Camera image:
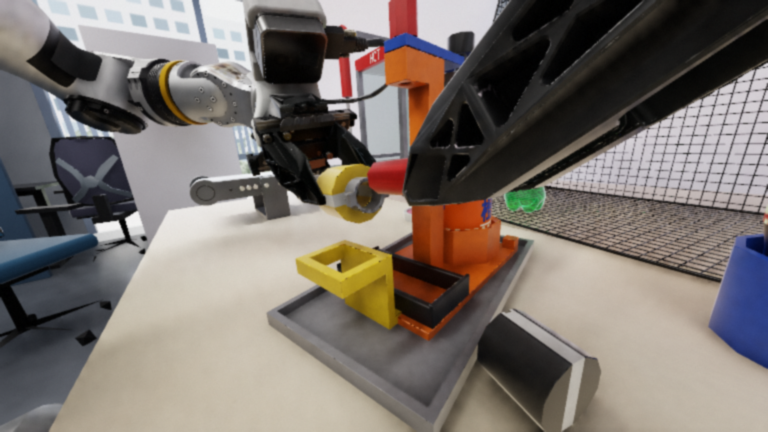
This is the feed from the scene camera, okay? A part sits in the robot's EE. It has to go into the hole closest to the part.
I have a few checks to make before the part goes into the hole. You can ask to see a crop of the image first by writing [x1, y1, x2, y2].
[310, 120, 430, 240]
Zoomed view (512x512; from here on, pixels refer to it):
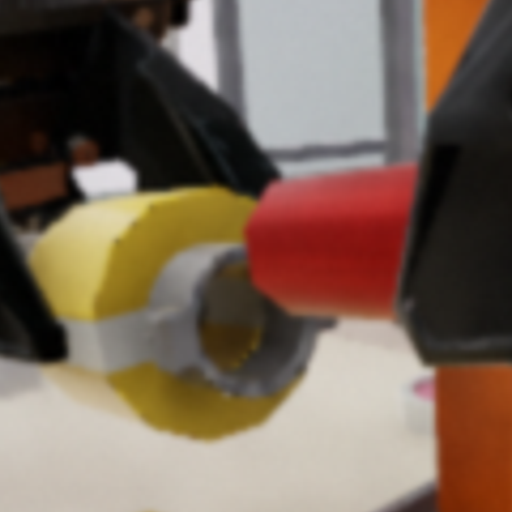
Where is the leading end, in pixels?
[299, 245]
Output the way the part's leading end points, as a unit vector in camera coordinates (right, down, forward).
[-0.55, -0.11, 0.83]
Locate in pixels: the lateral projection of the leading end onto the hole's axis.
[349, 331]
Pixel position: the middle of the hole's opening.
[256, 321]
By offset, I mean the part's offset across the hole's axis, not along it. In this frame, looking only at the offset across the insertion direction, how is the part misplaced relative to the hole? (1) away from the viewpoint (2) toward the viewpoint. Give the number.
2
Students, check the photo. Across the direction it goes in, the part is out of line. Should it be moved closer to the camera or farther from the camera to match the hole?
Farther
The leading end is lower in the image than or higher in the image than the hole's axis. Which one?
higher
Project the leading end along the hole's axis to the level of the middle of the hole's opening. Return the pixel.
[209, 245]
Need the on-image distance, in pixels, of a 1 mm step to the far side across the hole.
6.8
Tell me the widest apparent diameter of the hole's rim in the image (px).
131 px
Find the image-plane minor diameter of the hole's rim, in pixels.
113 px
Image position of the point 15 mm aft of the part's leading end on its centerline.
[383, 242]
